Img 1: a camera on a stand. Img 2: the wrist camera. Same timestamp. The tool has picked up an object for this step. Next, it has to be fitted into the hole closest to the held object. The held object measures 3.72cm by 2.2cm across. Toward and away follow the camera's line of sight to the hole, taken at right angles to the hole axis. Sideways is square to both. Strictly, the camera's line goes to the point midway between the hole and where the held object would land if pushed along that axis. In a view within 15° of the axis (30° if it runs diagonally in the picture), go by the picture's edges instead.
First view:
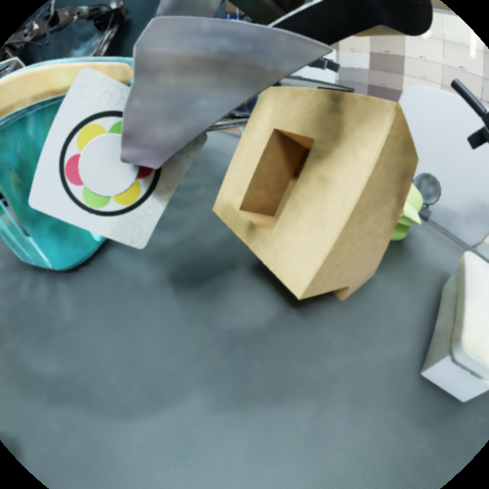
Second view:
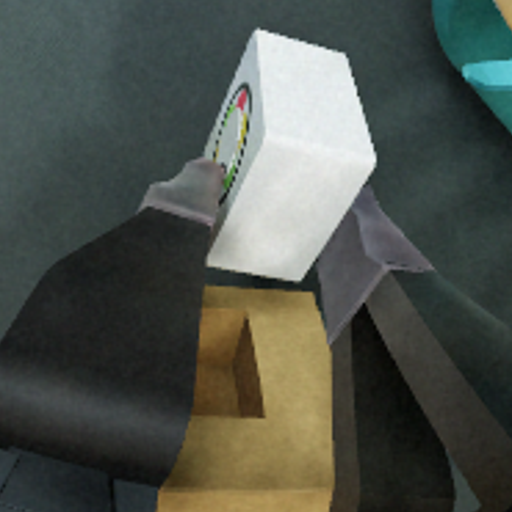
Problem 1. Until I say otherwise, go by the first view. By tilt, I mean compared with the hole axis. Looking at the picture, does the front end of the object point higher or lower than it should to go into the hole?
lower

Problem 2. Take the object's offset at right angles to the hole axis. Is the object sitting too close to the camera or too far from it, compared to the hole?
Too far

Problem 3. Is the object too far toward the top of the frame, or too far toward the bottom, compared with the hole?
Too far toward the bottom

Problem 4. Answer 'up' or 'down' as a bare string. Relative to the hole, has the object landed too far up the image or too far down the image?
down

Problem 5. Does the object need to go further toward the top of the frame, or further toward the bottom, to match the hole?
Further toward the top
